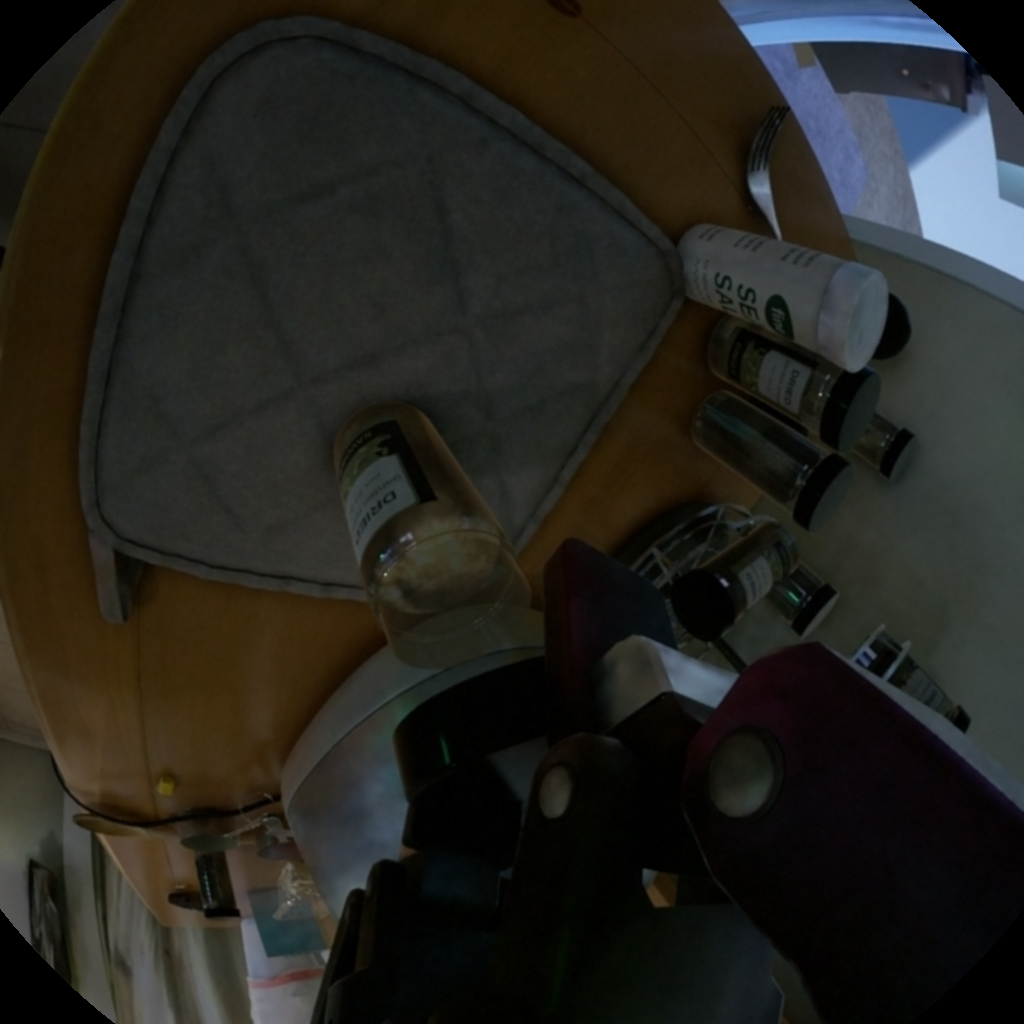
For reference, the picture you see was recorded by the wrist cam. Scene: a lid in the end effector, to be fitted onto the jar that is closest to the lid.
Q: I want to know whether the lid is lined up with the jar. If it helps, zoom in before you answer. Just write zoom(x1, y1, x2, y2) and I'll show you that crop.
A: zoom(220, 420, 660, 860)
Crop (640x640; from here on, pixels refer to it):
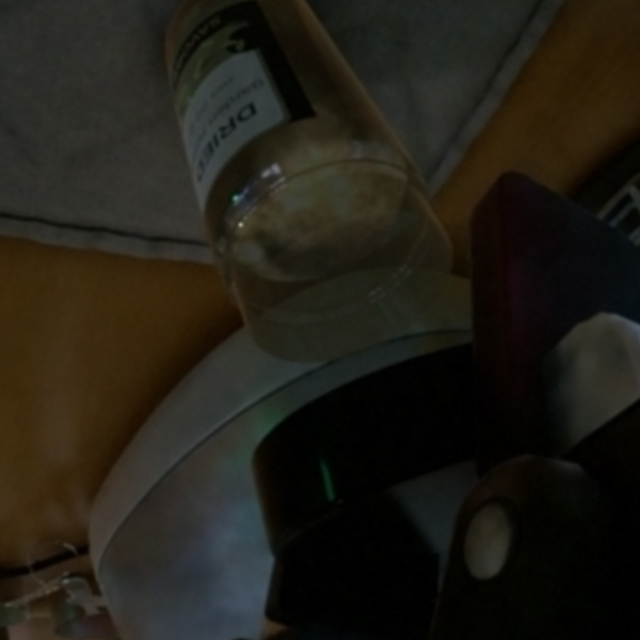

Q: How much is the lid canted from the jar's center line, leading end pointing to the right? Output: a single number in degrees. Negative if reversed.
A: 8

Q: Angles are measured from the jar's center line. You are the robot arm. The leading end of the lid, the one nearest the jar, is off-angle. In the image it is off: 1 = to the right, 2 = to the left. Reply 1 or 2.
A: 1

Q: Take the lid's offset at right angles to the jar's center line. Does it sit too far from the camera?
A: No.

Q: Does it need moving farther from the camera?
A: Yes.

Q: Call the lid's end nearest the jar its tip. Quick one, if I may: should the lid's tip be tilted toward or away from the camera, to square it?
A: Away

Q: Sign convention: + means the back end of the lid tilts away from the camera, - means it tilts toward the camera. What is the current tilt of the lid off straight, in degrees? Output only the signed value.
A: +2
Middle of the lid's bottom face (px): (431, 432)
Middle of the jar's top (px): (353, 294)
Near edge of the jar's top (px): (319, 226)
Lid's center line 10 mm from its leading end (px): (458, 507)
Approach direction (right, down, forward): [-0.43, -0.56, 0.71]
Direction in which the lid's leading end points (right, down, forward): [-0.30, -0.65, 0.70]

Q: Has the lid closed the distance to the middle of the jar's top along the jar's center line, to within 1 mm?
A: No
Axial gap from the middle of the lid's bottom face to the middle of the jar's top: 31.2 mm
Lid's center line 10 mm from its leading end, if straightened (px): (469, 501)
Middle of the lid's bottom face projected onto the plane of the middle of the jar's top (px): (339, 255)
